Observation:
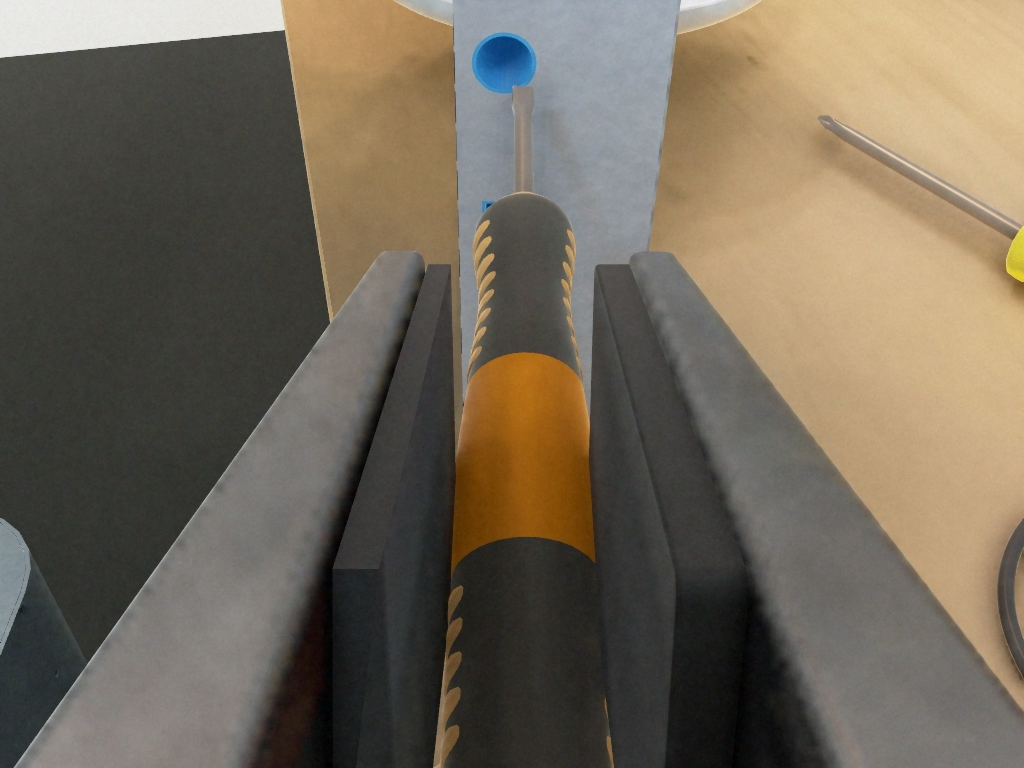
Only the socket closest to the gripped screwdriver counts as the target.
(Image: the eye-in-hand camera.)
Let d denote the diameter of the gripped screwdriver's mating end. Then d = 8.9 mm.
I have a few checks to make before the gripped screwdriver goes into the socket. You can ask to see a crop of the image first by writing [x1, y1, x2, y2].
[410, 0, 650, 240]
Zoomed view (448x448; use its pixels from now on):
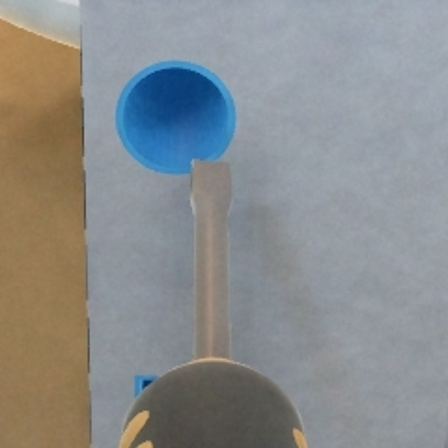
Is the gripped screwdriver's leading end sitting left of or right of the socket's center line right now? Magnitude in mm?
3 mm right
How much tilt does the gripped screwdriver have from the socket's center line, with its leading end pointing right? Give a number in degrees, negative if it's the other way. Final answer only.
-1
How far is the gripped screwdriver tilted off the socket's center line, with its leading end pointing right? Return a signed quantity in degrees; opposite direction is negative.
-1
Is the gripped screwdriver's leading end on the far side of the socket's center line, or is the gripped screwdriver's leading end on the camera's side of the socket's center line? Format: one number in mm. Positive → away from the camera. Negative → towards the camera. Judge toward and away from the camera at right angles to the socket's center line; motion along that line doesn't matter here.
-3
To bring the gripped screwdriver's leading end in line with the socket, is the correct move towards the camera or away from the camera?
away
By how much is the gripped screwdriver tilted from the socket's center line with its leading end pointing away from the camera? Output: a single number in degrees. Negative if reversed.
1
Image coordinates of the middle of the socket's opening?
(175, 118)
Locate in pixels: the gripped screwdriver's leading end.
(211, 164)
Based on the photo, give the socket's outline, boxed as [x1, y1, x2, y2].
[122, 67, 228, 168]
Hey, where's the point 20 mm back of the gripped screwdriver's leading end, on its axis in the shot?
(212, 282)
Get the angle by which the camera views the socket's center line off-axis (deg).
26
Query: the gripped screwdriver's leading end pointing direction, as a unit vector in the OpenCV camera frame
[0.00, -0.67, 0.74]
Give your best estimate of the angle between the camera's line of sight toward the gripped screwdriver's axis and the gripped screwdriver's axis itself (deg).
26
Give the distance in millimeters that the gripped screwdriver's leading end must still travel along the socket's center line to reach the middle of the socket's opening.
14 mm
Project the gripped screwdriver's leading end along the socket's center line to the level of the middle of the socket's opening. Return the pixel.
(211, 90)
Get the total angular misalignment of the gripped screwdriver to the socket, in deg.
1
